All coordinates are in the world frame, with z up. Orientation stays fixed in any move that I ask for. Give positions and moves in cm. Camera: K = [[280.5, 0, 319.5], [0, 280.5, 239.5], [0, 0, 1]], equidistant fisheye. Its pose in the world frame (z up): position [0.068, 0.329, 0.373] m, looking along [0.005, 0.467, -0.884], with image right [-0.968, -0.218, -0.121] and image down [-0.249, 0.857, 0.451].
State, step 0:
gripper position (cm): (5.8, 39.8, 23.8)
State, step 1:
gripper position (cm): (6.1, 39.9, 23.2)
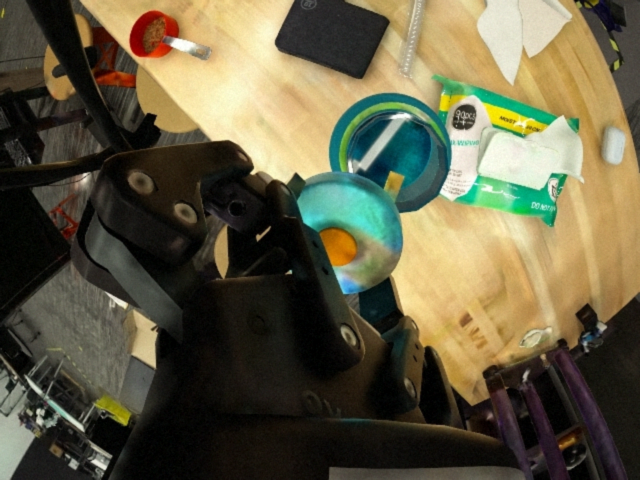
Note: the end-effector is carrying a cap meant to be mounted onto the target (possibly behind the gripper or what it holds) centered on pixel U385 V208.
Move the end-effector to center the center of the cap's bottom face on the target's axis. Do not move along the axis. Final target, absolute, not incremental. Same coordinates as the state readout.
(3.7, 38.5, 23.2)

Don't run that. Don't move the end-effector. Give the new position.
(6.1, 39.9, 23.2)

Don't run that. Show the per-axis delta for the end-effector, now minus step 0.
(0.3, 0.1, -0.6)
